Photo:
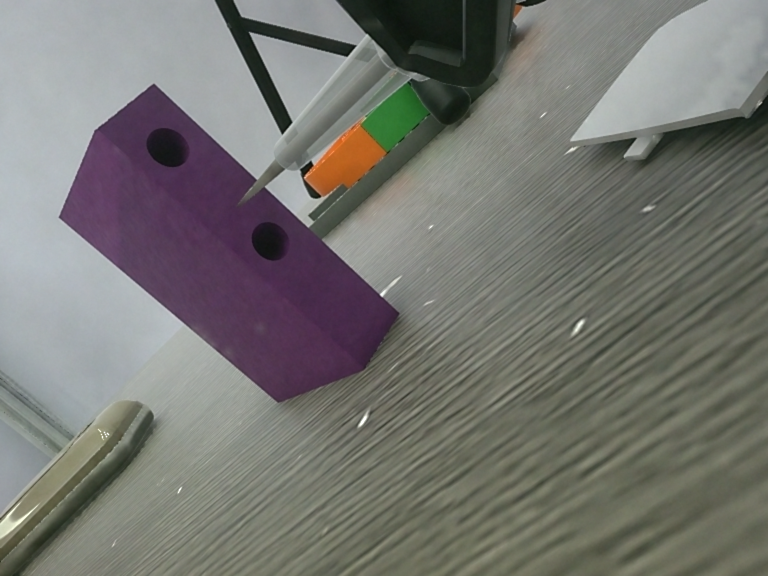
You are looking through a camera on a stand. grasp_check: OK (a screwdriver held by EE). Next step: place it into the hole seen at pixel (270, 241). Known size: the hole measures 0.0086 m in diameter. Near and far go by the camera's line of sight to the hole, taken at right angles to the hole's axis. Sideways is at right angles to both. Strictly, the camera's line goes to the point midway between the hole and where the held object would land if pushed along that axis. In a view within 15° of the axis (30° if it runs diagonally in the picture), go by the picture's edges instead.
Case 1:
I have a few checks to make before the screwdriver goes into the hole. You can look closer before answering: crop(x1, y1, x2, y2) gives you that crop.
crop(120, 120, 310, 310)
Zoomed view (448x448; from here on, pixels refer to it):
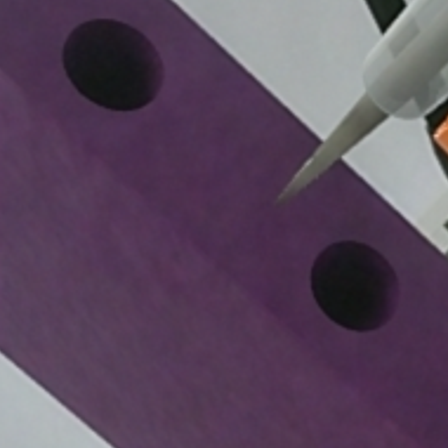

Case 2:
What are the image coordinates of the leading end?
(285, 194)

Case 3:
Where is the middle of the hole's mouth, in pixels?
(355, 285)

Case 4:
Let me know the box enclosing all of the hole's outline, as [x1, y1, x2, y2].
[310, 240, 399, 331]

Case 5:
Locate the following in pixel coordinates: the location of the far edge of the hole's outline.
(384, 257)

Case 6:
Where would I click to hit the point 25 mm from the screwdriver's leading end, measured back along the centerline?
(409, 72)

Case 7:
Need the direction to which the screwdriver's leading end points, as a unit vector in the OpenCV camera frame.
[-0.53, 0.26, 0.80]

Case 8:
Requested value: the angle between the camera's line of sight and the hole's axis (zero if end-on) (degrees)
31.7°

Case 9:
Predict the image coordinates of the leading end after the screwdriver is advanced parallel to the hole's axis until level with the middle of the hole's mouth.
(274, 206)

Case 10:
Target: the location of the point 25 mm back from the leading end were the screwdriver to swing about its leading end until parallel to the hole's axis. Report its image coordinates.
(409, 63)

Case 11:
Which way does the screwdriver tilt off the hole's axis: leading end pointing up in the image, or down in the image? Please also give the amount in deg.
up, 1.2°

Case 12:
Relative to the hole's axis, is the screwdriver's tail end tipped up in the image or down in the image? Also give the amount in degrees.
down, 1.2°

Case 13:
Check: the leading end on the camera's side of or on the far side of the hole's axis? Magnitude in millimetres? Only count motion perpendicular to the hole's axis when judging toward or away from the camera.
camera's side, 0.3 mm

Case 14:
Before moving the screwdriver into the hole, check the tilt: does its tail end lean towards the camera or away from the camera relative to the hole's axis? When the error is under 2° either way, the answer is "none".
none

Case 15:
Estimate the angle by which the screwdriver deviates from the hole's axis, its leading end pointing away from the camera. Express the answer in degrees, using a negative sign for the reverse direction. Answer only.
1.3

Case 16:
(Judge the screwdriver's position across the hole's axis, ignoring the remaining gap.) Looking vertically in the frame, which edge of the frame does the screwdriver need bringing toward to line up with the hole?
The bottom edge

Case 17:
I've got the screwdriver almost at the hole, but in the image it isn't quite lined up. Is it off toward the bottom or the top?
top
